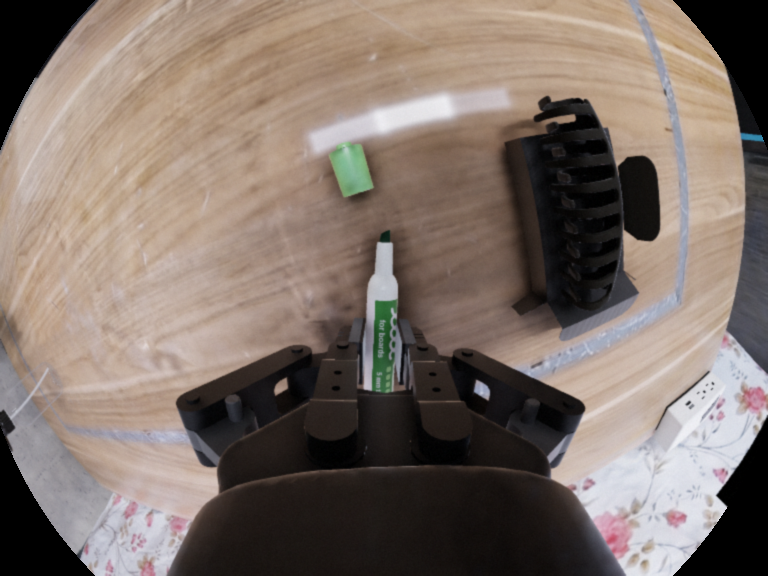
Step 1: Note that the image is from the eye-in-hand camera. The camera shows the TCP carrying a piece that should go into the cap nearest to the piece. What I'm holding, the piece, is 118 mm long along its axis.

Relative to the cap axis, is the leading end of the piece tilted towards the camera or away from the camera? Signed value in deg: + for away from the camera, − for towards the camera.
6
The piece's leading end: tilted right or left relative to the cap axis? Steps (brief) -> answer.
Leading end at (387, 229)
50 mm back along its center line: (382, 323)
If it were straight, that would be at (412, 315)
The difference has a component of 30.3 px left
At about 1.81 px/mm, that's 30.3 / 1.81 = 16.7 mm
Its tail end leans asin(16.7 / 50) = 20° that way, so its leading end points right
=> right
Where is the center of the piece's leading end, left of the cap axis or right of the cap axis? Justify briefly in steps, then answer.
Leading end at (387, 229), cap at (358, 192)
Gap along the axis ≈ 22.3 mm
Pushed straight in, it lands at (374, 187)
Its miss has a component of 16.2 px right
Scale that way ≈ 2.02 px/mm
Offset = 16.2 / 2.02 = 8.0 mm
=> right
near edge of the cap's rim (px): (358, 192)
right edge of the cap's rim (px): (367, 189)
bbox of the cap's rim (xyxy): [349, 189, 367, 195]
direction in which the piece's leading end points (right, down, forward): [0.04, -0.97, -0.23]
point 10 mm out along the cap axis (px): (364, 211)
